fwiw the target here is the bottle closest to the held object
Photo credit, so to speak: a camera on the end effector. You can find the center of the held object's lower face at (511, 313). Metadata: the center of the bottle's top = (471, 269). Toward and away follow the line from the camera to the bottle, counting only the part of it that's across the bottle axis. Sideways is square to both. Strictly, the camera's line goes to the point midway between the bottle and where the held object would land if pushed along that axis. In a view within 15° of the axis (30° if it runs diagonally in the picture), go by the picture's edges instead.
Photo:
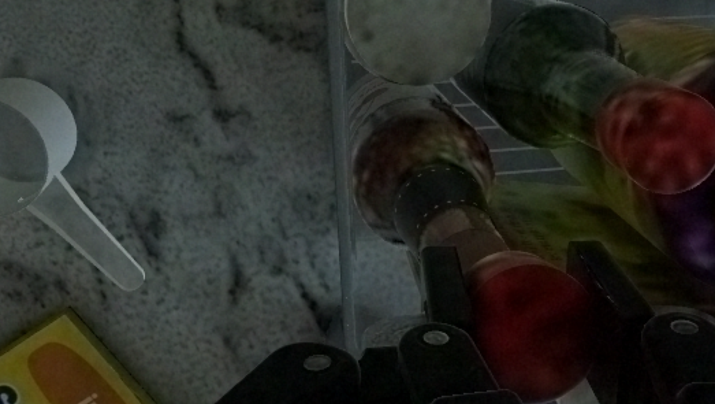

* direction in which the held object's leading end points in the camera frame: [-0.06, -0.04, 1.00]
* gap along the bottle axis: 34.4 mm
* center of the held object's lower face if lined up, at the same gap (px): (505, 332)
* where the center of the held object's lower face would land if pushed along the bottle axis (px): (476, 252)
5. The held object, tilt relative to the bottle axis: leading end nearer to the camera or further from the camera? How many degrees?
16 degrees further
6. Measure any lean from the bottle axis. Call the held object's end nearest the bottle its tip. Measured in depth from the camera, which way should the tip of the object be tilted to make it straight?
Toward the camera
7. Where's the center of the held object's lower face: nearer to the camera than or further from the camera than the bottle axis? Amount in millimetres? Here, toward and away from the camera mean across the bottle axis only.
3.3 mm nearer
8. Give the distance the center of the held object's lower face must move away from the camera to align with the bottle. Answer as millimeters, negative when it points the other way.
3.3
